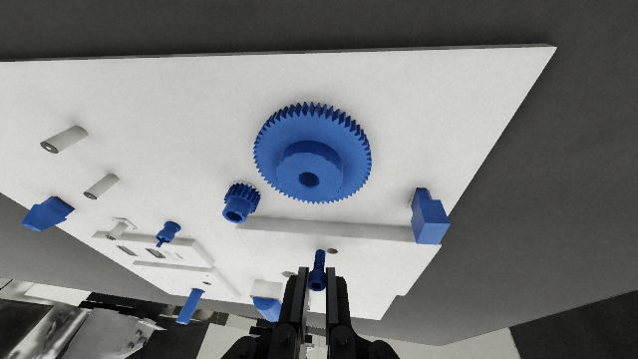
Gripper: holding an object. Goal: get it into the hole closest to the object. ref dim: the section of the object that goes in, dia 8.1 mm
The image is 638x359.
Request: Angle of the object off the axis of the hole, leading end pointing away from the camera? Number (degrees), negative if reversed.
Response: +15

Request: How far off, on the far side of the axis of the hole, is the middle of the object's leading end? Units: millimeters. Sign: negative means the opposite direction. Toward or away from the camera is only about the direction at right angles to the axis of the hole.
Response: 0

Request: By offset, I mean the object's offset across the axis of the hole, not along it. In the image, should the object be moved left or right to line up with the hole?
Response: Right

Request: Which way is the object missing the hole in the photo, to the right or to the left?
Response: It's missing it to the left.

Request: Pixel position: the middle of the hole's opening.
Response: (332, 251)

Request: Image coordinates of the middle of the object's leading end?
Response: (320, 252)

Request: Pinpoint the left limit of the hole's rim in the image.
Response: (326, 250)

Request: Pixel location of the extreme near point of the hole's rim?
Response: (332, 248)

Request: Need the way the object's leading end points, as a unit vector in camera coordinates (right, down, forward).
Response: [0.10, -0.47, 0.87]

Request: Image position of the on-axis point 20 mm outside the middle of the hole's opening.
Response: (330, 277)

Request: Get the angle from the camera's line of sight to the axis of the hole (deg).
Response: 63°

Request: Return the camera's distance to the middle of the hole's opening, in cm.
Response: 17.2 cm

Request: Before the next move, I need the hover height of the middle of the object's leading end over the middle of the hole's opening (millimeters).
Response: 2 mm

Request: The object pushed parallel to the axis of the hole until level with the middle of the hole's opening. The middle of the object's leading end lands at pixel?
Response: (320, 250)
